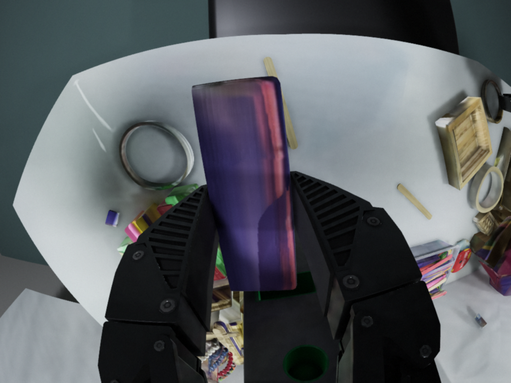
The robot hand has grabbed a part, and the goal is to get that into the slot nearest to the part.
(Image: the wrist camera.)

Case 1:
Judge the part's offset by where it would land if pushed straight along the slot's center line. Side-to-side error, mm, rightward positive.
-16.4 mm
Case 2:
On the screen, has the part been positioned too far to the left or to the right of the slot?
It has been positioned too far to the left.
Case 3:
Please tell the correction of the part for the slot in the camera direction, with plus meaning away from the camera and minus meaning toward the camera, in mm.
+2.8 mm
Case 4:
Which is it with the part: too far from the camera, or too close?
Too close to the camera, 2.8 mm.
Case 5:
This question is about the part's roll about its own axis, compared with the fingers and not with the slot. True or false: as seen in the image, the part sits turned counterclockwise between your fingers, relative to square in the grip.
False
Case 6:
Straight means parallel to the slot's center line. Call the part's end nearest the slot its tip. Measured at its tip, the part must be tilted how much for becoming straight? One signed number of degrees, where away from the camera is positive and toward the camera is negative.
-6°
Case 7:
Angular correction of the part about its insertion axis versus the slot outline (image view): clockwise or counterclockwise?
counterclockwise
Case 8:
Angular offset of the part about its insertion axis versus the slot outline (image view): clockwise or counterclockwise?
clockwise
